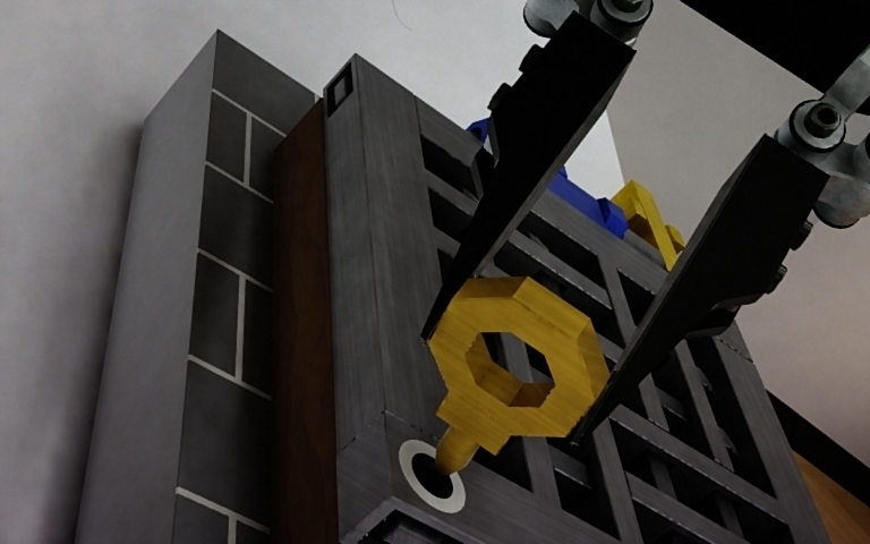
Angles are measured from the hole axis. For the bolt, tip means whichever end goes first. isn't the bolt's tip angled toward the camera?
no
